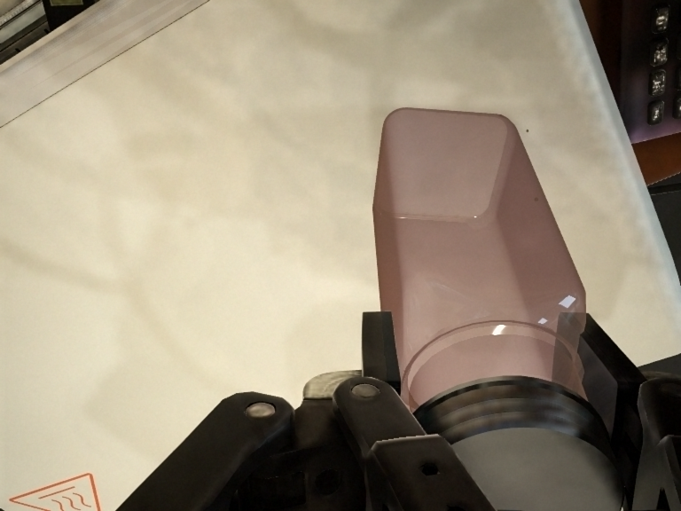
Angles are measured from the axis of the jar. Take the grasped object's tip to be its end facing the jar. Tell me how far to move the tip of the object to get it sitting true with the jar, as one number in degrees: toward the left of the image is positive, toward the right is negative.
-2°

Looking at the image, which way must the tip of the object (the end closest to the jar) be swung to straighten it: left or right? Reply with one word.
right

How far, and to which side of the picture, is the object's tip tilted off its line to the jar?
2° to the left

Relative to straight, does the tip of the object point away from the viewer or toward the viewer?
away

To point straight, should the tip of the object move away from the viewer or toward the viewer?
toward

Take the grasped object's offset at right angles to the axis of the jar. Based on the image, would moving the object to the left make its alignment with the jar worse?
Yes

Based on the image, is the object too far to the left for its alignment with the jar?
Yes
